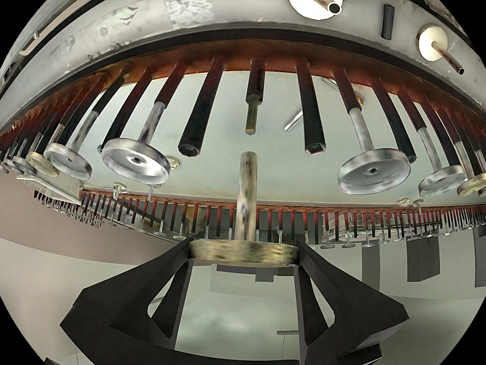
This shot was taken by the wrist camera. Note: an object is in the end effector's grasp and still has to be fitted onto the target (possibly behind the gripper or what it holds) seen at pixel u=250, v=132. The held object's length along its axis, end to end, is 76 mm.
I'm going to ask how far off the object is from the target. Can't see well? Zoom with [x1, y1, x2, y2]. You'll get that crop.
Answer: [220, 120, 320, 220]
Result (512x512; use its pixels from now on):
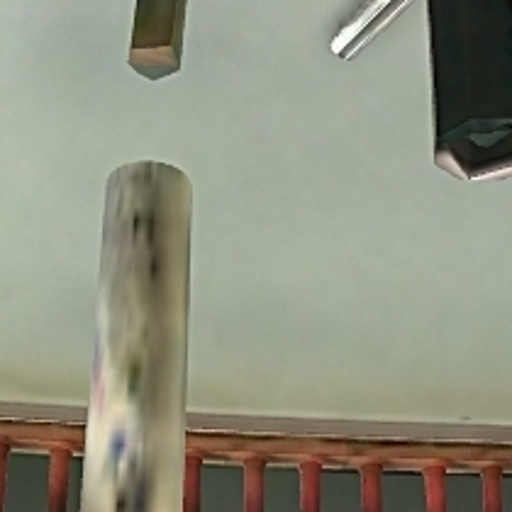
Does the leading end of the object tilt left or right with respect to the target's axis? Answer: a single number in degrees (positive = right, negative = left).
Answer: -1
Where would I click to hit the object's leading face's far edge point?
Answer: (147, 211)
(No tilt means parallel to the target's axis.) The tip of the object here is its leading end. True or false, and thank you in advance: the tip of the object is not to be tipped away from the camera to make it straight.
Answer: True
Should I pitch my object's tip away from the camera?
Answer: No.
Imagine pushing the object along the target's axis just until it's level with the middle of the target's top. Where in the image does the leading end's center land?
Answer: (157, 72)
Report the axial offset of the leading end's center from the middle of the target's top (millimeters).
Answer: 22 mm
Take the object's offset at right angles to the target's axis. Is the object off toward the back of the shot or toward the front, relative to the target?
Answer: Toward the back
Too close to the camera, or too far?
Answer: Too far.
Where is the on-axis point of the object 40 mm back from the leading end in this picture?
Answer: (134, 449)
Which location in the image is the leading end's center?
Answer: (149, 187)
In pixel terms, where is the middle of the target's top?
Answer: (154, 64)
